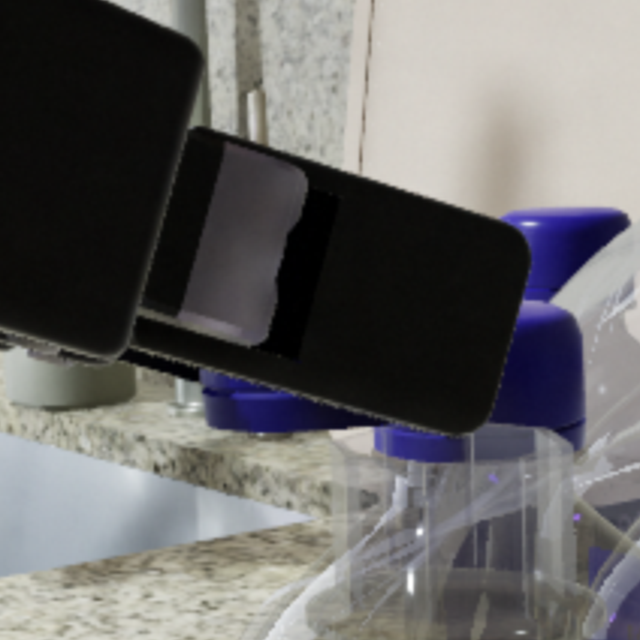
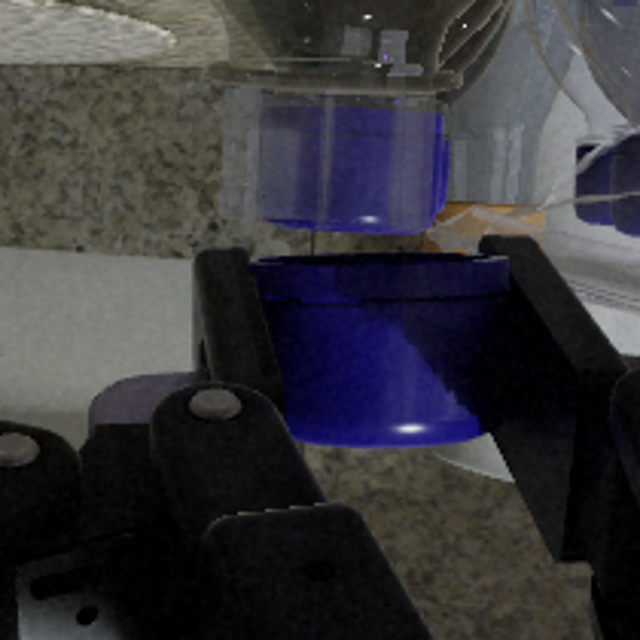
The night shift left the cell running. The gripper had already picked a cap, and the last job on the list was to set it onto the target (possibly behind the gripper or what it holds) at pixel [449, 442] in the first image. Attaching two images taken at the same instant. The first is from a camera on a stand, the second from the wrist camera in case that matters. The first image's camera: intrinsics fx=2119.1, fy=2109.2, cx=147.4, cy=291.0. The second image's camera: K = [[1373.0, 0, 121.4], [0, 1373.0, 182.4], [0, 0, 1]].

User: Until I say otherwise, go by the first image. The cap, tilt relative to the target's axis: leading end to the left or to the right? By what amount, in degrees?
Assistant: Right, 3°
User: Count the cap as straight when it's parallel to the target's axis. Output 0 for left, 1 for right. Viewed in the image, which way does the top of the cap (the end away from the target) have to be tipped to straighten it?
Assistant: 1
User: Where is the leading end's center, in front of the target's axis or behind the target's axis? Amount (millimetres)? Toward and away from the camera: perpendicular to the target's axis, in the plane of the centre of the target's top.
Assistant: Behind, 0.6 mm
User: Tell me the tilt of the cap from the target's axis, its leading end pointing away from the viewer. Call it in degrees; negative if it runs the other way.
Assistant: -3
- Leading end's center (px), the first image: (349, 411)
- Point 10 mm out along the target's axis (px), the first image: (446, 349)
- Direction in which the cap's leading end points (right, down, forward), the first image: [0.09, 0.99, 0.05]
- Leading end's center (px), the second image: (372, 258)
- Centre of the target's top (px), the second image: (323, 223)
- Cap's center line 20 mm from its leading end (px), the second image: (377, 429)
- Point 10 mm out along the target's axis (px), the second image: (318, 304)
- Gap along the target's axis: 3.5 mm
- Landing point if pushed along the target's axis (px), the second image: (374, 228)
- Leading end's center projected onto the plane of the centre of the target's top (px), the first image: (350, 443)
